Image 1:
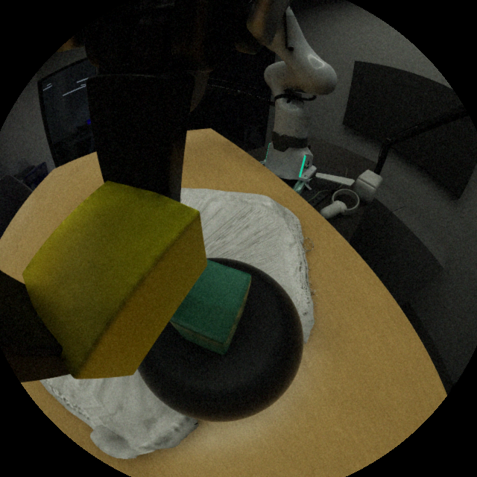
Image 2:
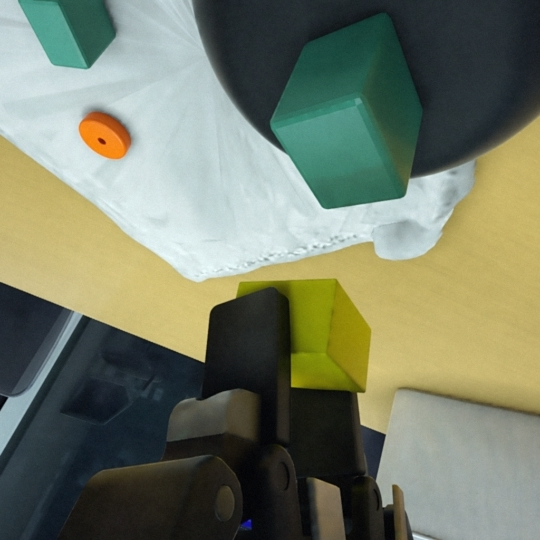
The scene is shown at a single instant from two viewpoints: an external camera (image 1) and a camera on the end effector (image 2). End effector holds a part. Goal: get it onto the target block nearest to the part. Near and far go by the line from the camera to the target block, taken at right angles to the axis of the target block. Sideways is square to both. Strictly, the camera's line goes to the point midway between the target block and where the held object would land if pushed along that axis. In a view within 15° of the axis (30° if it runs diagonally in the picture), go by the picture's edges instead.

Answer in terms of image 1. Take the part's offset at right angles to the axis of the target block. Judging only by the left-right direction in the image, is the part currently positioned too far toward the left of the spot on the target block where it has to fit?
Yes
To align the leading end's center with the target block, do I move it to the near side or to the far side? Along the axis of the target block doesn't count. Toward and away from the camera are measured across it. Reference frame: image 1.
Far side
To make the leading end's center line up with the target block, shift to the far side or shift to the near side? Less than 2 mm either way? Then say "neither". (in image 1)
Far side
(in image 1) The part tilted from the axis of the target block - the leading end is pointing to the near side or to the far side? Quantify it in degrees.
7° to the far side
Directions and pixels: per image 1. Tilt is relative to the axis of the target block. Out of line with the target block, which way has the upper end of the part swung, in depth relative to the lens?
Toward the lens
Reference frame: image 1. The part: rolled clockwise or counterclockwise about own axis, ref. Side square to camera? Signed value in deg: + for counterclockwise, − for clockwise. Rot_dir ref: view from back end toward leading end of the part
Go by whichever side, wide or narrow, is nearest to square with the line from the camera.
-1
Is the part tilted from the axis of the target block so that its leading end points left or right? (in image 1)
Right
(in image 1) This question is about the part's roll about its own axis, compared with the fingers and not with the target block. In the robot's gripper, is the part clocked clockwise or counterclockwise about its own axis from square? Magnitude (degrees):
8° clockwise
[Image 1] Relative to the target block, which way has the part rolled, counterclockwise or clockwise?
Clockwise
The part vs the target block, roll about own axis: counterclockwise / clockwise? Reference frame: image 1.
Clockwise
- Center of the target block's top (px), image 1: [210, 294]
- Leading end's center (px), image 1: [129, 288]
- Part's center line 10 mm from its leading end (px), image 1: [111, 272]
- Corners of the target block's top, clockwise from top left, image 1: [201, 256], [252, 273], [224, 343], [164, 316]
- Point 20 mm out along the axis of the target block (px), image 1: [207, 270]
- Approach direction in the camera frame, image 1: [-0.06, 0.70, 0.71]
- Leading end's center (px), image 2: [308, 306]
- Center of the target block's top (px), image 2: [338, 164]
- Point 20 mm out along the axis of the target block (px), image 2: [321, 216]
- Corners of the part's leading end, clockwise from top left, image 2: [238, 280], [336, 277], [372, 328], [288, 327]
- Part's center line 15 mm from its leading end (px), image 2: [301, 354]
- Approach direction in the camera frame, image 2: [0.30, -0.82, 0.49]
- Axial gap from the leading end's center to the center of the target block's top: 33.9 mm
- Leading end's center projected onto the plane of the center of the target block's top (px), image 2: [334, 219]
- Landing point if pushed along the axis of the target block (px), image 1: [164, 326]
